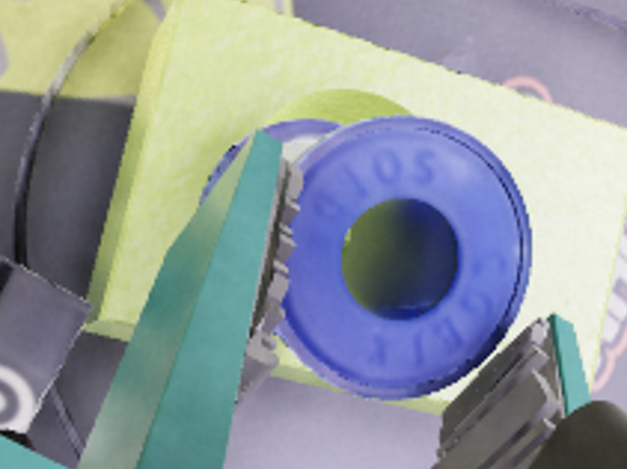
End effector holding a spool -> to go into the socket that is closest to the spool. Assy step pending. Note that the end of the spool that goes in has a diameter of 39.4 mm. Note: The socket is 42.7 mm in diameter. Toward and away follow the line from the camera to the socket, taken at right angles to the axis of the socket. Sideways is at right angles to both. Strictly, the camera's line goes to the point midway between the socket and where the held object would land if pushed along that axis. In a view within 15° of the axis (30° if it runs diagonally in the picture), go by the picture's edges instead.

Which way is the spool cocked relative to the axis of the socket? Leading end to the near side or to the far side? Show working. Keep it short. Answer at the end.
Leading end at (305, 228)
50 mm back along its center line: (394, 261)
If it were straight, that would be at (399, 185)
The difference has a component of 33.5 px to the near side
At about 6.66 px/mm, that's 33.5 / 6.66 = 5.0 mm
Its back end leans asin(5.0 / 50) = 6° that way, so its leading end points to the far side
Answer: Far side
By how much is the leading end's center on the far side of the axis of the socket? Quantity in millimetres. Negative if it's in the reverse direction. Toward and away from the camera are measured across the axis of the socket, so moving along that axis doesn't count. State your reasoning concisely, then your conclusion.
Leading end at (305, 228), socket at (351, 198)
Gap along the axis ≈ 8.7 mm
Pushed straight in, it lands at (293, 233)
Its miss has a component of 67.3 px to the near side
Scale that way ≈ 5.08 px/mm
Offset = 67.3 / 5.08 = 13.2 mm
Answer: -13.2
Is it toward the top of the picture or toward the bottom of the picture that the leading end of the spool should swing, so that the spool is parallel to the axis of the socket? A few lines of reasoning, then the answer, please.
Leading end at (305, 228)
50 mm back along its center line: (394, 261)
If it were straight, that would be at (399, 185)
The difference has a component of 66.4 px toward the bottom of the picture
At about 7.12 px/mm, that's 66.4 / 7.12 = 9.3 mm
Its back end leans asin(9.3 / 50) = 11° that way, so its leading end points toward the top of the picture
Answer: Down
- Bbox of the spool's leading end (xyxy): [196, 118, 409, 335]
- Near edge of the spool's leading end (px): (204, 273)
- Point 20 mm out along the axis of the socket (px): (385, 182)
